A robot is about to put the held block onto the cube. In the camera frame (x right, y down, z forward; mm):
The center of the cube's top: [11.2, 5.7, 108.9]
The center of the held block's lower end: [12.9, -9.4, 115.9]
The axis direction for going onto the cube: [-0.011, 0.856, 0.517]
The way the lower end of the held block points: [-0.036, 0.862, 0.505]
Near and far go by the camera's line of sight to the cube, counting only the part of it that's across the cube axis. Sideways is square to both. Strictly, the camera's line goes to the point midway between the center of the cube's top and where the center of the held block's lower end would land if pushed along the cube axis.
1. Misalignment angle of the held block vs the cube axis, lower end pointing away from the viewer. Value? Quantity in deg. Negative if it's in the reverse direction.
-1

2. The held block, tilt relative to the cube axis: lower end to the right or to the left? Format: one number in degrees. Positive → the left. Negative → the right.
1

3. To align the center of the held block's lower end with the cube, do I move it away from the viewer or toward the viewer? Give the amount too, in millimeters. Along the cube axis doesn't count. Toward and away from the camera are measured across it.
Toward, 14.0 mm
